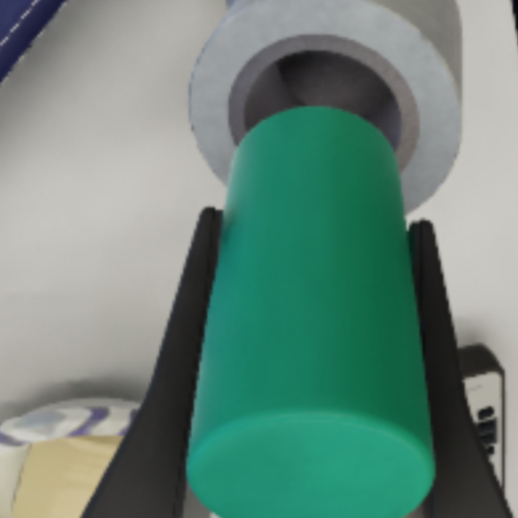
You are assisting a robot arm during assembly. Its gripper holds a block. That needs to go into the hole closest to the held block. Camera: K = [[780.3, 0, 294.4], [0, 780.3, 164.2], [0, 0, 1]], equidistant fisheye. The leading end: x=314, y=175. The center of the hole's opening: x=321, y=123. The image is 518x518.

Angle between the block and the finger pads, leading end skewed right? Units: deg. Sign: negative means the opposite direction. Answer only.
0
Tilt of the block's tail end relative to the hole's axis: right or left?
right
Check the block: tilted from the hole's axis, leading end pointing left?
yes
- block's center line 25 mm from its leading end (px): x=314, y=275
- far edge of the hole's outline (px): x=303, y=185
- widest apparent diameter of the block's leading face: 168 px
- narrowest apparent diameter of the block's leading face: 136 px
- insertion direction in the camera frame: [0.18, -0.54, 0.82]
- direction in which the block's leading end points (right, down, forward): [0.02, -0.57, 0.82]
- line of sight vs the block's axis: 36°
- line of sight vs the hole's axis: 32°
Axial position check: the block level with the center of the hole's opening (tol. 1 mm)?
no
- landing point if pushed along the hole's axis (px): x=329, y=123
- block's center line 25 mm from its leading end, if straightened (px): x=286, y=270
